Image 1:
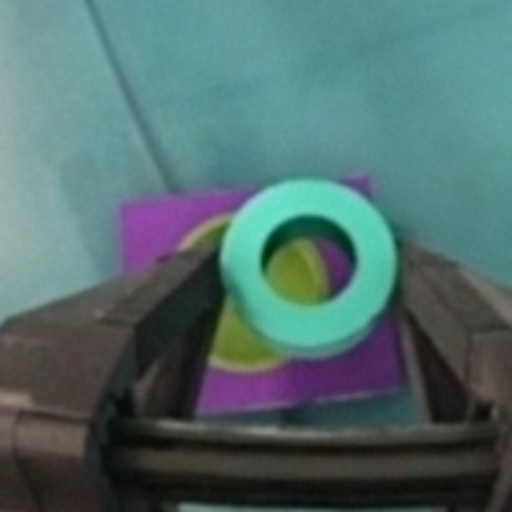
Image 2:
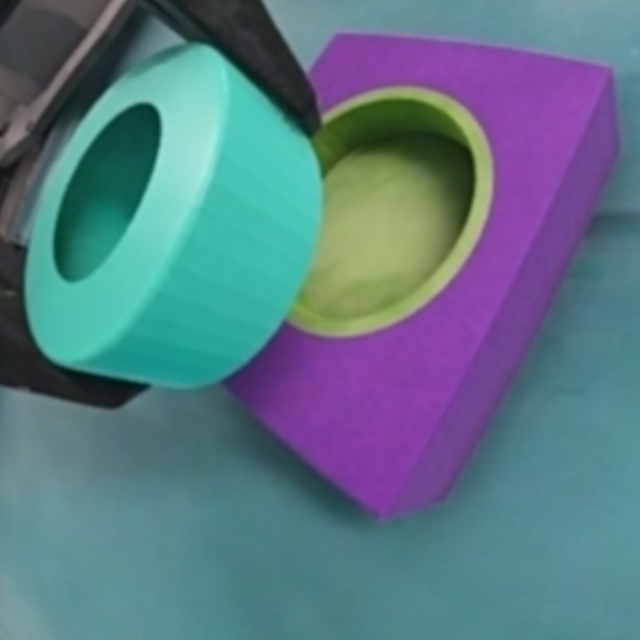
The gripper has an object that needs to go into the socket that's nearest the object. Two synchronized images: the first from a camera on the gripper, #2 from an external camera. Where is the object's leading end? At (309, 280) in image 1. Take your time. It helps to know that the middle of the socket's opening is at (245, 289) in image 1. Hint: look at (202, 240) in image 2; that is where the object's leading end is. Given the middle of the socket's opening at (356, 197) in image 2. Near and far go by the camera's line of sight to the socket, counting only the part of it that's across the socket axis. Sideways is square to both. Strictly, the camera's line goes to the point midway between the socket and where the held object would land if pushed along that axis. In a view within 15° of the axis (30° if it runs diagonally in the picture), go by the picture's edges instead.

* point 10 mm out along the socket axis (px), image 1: (241, 283)
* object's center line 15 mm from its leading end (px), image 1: (308, 264)
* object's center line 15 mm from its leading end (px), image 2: (123, 200)
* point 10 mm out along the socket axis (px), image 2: (324, 170)
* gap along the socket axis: 21.0 mm
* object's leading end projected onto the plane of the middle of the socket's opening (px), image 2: (289, 284)
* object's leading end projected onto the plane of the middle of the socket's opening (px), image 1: (309, 295)

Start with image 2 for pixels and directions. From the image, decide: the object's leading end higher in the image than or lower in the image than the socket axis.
lower

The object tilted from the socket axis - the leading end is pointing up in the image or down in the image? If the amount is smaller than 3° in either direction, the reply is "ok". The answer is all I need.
ok

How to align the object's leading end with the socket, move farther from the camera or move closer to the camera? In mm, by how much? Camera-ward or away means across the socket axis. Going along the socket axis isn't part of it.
closer, 1.9 mm

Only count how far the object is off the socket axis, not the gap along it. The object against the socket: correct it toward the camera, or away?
toward the camera

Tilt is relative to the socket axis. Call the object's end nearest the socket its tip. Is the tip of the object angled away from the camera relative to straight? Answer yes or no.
yes

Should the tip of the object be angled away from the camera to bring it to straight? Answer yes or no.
no

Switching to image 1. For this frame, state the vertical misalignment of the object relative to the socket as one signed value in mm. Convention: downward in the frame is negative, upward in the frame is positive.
-1.4 mm

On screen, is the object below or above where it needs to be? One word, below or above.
below
